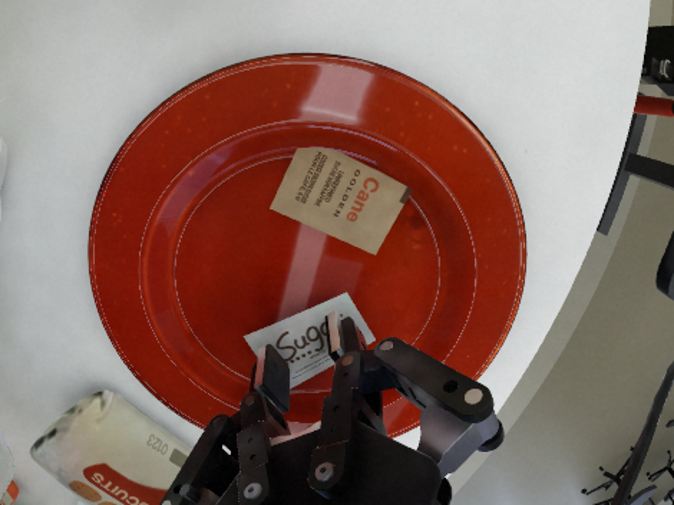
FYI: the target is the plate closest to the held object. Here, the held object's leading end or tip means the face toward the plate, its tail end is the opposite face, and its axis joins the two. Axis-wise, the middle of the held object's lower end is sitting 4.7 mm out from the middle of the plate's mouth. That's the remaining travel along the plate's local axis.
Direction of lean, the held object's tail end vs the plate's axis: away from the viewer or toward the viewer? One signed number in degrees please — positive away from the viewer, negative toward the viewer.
-8
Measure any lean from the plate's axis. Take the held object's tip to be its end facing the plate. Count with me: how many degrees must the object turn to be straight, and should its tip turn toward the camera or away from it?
8 degrees, toward the camera.
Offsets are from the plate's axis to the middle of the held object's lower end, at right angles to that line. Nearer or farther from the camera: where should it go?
nearer
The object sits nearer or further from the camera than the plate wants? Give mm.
Further, 19.2 mm.
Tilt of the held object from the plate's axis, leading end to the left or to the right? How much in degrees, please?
Right, 5°
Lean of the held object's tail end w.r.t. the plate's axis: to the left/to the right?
Left
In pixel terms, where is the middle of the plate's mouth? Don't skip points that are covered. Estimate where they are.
x=297, y=308
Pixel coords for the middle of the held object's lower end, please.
x=310, y=342
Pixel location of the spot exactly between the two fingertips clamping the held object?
x=305, y=339
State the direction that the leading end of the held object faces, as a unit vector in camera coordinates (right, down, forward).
[0.03, -0.23, 0.97]
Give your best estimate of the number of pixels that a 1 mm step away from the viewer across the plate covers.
1.6
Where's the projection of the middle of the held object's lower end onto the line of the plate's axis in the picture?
x=297, y=313
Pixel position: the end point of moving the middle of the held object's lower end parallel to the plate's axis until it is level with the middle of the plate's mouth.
x=309, y=337
